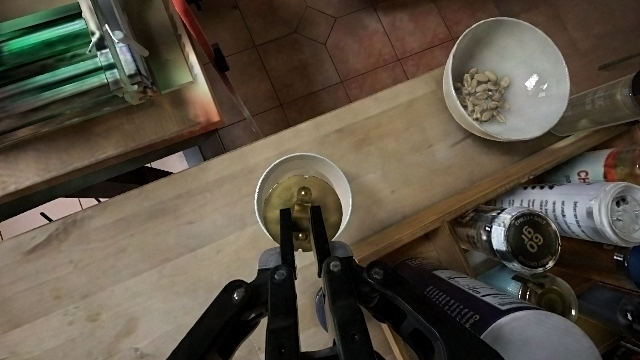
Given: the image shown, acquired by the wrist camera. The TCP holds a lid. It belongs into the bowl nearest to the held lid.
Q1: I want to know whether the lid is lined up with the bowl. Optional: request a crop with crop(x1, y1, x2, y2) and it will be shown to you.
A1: crop(190, 140, 390, 340)
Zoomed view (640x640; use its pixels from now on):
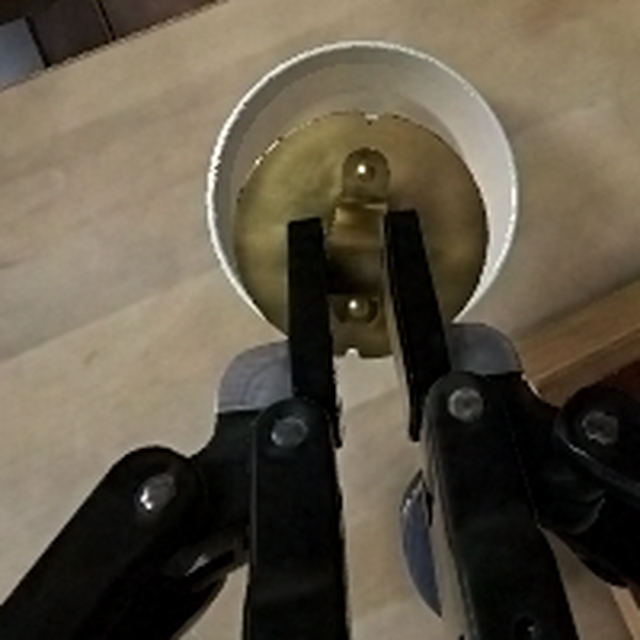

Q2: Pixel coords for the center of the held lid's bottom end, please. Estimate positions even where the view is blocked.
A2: (361, 236)

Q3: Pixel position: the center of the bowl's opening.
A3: (365, 193)

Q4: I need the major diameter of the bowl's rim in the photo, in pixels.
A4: 300 px

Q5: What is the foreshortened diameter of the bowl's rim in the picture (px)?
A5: 295 px

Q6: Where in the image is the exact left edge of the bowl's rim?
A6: (213, 193)

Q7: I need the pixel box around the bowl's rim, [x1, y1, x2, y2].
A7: [214, 47, 512, 346]

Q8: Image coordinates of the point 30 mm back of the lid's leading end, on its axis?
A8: (355, 276)

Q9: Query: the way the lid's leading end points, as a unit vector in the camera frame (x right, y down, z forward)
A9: [-0.04, -0.11, 0.99]

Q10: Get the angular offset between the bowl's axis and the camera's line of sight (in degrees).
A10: 1°

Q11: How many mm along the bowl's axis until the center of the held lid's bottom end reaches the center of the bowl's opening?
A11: Can't tell exactly from nearly end-on: probably 19 to 40 mm. A side view would settle it.

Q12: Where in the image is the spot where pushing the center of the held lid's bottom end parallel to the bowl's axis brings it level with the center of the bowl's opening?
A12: (361, 231)

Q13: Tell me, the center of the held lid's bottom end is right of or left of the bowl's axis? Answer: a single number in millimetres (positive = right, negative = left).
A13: -1.1

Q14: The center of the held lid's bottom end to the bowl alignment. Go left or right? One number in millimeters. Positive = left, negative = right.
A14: -1.1

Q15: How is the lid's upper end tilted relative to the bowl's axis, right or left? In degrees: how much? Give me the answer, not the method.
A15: Left, 2°

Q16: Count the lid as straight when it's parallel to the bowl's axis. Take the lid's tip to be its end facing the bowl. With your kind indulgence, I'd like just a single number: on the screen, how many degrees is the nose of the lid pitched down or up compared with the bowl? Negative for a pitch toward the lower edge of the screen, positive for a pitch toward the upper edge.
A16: +12°

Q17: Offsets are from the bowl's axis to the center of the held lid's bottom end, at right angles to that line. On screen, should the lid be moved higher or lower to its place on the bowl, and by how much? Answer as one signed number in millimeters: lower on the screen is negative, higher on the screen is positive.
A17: +10.5 mm

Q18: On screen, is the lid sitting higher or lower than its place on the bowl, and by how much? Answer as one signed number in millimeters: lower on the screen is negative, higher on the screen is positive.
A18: -10.5 mm
